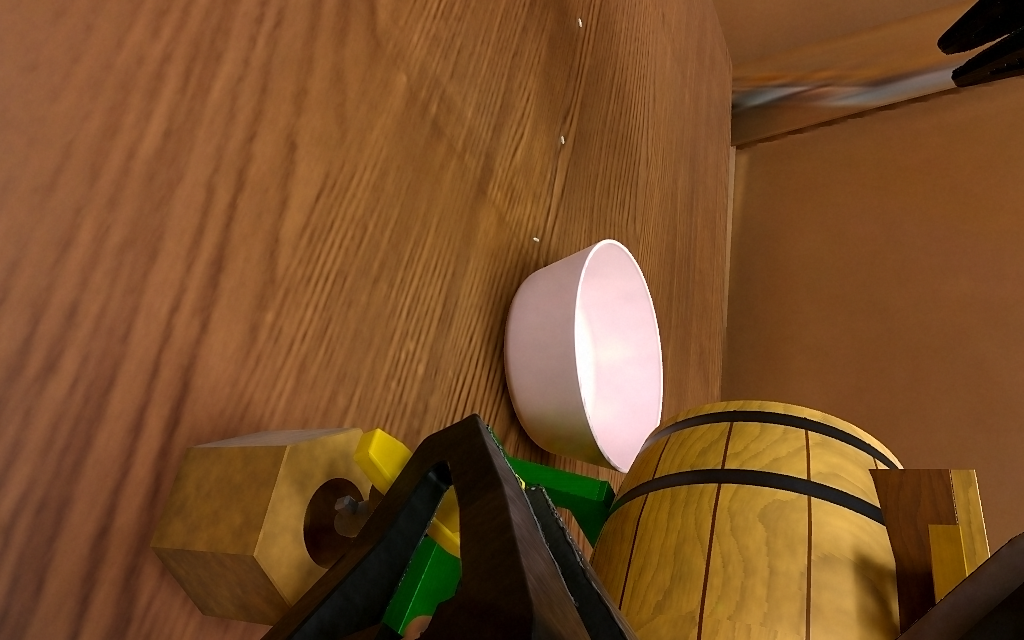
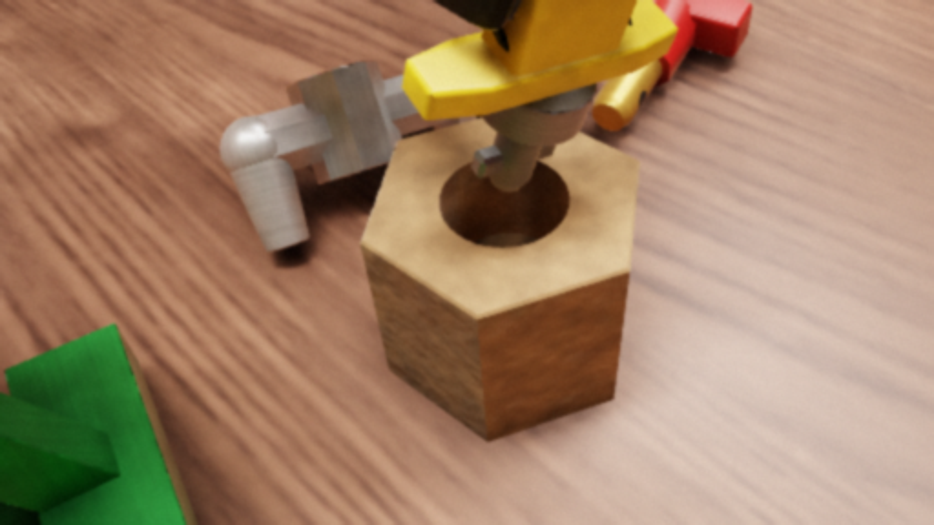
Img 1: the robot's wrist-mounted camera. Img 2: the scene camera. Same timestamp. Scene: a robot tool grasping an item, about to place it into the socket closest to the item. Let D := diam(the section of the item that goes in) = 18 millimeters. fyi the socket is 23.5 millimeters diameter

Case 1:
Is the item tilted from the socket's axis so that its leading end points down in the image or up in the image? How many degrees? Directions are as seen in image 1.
Down, 14°
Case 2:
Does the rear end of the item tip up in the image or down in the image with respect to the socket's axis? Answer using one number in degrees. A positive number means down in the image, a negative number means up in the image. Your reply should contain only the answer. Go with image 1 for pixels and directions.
-14
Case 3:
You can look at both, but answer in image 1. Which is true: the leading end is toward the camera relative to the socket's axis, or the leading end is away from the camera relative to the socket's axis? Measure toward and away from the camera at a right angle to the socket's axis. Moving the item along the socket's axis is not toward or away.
Toward
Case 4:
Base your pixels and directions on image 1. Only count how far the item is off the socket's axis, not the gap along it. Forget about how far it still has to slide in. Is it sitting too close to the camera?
Yes
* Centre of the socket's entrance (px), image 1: [336, 522]
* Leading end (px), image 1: [341, 524]
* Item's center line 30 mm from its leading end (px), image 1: [429, 497]
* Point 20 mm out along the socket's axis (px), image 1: [395, 525]
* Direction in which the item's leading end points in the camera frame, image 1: [-0.83, 0.35, 0.44]
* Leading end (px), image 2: [505, 180]
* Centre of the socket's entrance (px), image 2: [504, 198]
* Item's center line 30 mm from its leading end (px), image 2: [548, 49]
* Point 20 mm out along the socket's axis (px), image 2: [500, 111]
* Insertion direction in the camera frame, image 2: [0.06, 0.65, 0.76]
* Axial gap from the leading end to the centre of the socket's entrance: 3.2 mm
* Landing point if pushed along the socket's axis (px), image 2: [506, 193]
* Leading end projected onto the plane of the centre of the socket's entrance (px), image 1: [332, 523]
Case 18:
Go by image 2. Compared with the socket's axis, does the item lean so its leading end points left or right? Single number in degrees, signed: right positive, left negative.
-14
